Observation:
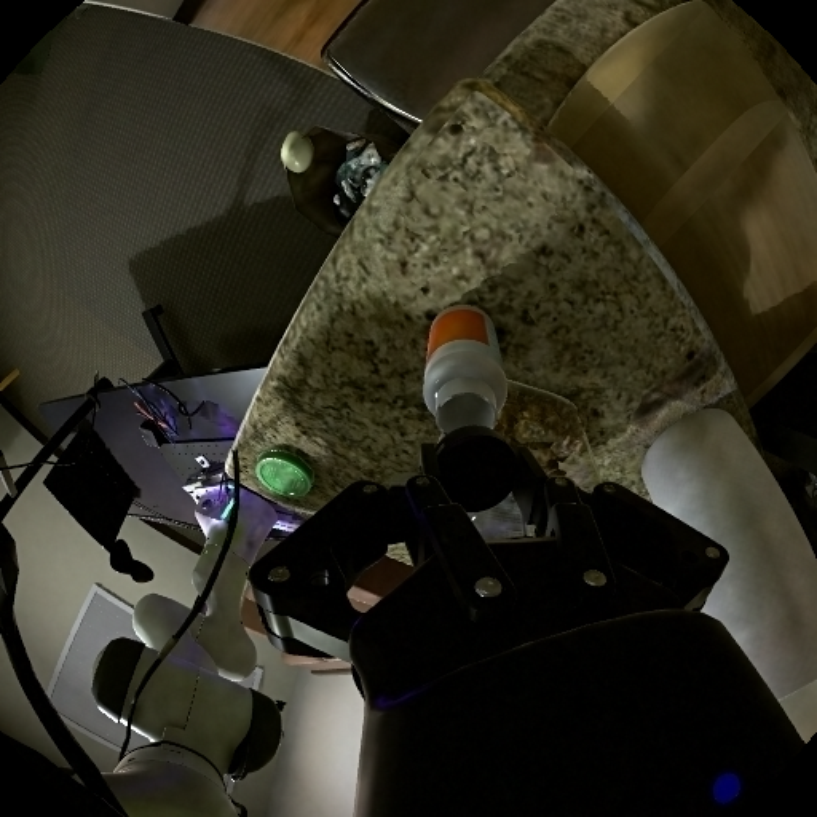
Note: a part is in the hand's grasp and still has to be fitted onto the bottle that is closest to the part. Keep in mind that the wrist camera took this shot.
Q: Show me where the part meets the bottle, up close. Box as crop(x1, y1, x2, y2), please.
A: crop(350, 340, 530, 520)
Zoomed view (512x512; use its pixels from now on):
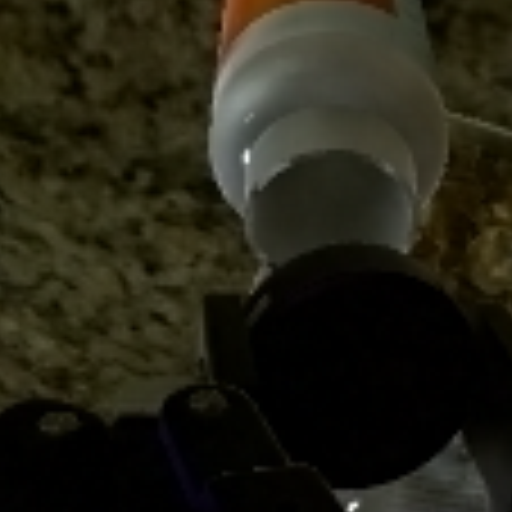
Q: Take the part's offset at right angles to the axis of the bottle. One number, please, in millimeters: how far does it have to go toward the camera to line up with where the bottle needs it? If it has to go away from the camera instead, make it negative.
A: +3.3 mm
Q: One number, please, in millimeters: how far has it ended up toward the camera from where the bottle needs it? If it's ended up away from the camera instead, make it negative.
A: -3.3 mm
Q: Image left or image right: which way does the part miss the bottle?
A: Image right
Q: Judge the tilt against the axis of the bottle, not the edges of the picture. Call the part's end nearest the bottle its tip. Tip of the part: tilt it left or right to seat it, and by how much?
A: Right by 10°
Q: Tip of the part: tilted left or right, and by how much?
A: Left by 10°
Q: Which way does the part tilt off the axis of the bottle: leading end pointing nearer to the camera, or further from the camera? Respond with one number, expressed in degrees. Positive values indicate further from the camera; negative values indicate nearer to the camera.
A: 19
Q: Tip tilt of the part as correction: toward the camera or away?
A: As correction, the tip should be tilted 19° toward the camera.
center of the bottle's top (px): [331, 222]
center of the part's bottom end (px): [344, 349]
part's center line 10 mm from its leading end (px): [356, 377]
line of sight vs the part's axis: 29°
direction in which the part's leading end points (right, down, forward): [-0.03, -0.31, 0.95]
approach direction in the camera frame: [0.11, -0.62, 0.78]
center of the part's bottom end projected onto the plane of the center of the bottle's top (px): [341, 235]
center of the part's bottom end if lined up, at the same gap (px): [333, 336]
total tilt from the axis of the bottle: 22°
